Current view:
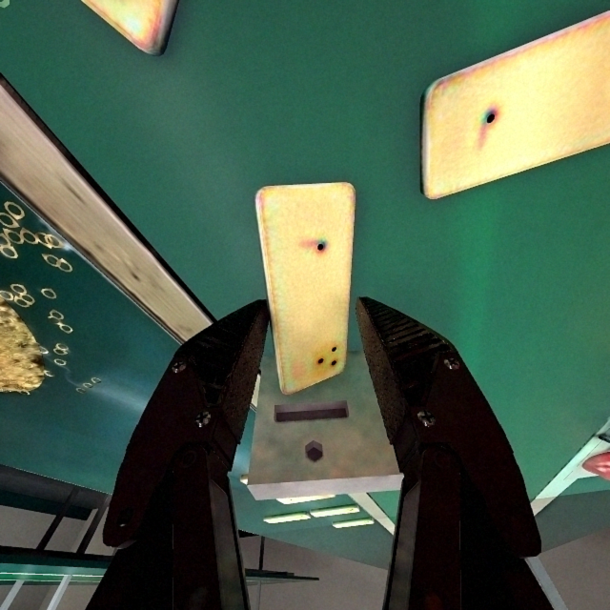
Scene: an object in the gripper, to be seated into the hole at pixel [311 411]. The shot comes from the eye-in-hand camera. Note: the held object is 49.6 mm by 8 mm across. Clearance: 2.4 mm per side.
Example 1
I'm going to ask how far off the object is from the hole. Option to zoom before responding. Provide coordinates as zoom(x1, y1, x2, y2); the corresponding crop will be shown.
zoom(160, 80, 530, 450)
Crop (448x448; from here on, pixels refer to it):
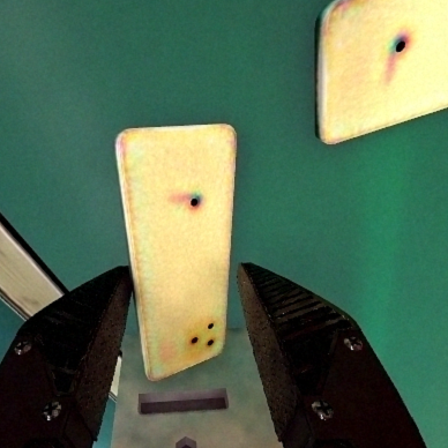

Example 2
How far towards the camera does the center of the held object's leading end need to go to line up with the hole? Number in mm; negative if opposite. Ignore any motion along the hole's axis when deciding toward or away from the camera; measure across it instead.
9.9

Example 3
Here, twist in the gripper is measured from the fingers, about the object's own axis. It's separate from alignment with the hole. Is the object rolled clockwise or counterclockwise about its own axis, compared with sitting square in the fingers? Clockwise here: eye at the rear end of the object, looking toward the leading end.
Counterclockwise

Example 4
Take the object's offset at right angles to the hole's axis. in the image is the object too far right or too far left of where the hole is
too far right

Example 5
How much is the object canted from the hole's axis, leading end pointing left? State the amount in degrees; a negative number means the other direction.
0

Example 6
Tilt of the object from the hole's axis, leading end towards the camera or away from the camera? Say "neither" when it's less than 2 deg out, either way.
Towards

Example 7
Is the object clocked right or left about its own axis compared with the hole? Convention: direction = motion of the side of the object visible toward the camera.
Right

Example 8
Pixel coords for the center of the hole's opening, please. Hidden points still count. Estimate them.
(183, 401)

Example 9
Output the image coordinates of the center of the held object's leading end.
(186, 363)

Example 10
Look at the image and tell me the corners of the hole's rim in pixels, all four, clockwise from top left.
(138, 393), (225, 388), (229, 408), (137, 414)

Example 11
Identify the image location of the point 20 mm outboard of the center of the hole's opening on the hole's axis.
(182, 383)

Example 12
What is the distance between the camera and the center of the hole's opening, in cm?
18.3 cm

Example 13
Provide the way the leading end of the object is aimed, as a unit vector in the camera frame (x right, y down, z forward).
[0.04, 0.88, 0.48]

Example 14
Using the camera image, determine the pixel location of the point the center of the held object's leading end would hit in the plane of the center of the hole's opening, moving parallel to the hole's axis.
(186, 385)
